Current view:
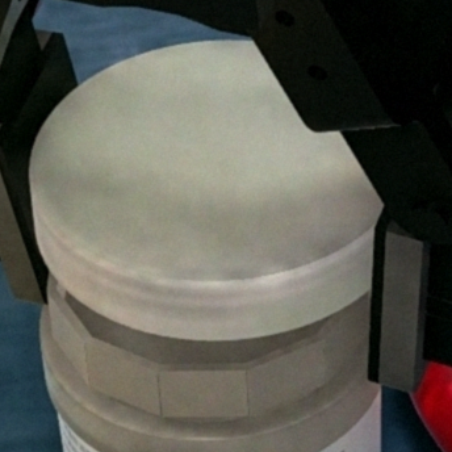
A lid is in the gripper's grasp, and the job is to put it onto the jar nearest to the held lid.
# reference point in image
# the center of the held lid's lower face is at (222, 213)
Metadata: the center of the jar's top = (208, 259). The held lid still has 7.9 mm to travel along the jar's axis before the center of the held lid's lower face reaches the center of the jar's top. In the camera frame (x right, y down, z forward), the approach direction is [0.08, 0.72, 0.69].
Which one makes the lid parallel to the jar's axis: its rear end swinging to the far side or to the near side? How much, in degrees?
0°
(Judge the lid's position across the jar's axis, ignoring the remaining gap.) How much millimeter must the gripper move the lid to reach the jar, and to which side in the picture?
2.4 mm to the left
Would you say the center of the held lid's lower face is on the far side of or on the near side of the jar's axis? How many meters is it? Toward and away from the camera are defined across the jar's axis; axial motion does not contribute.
Far side, 0.0006 m
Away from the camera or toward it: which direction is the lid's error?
Away from the camera.
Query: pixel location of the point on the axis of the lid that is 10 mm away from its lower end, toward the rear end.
(219, 158)
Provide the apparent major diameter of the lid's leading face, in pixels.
376 px
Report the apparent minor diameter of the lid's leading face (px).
245 px
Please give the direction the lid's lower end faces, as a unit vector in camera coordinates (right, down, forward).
[0.06, 0.73, 0.68]
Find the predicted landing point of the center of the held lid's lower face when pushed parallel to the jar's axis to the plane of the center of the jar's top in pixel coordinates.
(225, 255)
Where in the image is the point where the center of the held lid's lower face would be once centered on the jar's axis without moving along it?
(205, 217)
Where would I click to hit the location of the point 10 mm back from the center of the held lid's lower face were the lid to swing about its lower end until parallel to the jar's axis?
(218, 158)
